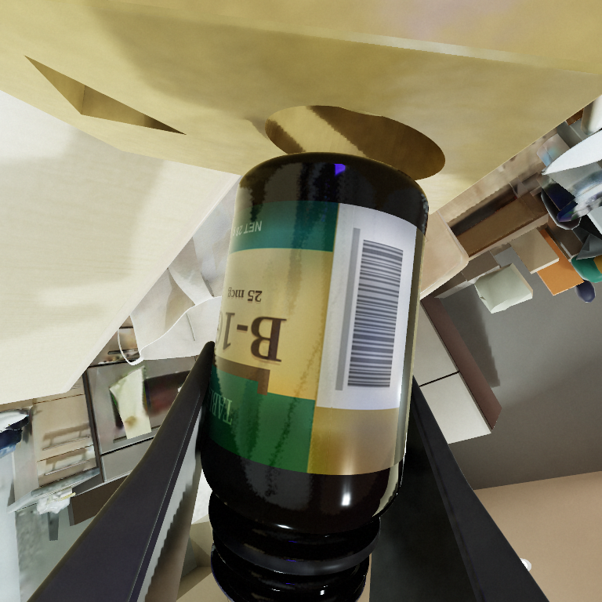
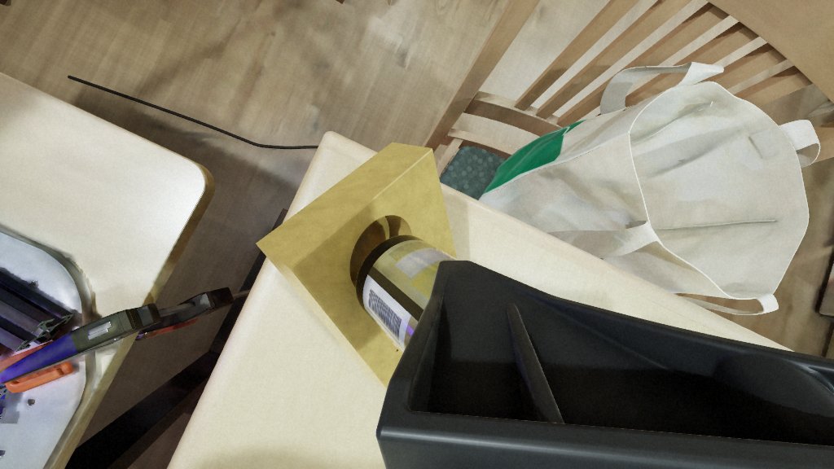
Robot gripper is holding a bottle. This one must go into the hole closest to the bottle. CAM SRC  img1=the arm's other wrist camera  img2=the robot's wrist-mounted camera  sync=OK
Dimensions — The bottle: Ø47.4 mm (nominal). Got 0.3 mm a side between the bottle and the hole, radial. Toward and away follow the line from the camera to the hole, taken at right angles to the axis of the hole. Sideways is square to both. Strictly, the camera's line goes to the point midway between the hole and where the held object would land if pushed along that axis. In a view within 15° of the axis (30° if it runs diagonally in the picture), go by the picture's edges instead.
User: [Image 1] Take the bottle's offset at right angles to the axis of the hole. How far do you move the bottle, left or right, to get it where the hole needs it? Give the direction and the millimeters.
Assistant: 2 mm right
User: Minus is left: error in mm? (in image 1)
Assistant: -2 mm
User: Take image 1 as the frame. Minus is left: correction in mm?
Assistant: 2 mm
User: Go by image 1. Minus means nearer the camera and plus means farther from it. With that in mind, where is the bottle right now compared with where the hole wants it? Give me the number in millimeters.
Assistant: -6 mm
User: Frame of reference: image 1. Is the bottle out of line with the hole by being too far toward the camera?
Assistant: Yes
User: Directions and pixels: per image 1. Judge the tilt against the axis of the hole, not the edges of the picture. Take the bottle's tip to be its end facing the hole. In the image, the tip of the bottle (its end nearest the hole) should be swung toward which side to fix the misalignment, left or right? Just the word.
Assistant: right
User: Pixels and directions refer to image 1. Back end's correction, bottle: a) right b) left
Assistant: b
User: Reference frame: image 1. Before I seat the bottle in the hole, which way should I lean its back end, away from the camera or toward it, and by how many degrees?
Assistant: Away from the camera, by 12.6 degrees.
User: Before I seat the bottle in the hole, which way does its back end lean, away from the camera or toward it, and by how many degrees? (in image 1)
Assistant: Toward the camera, by 12.6 degrees.
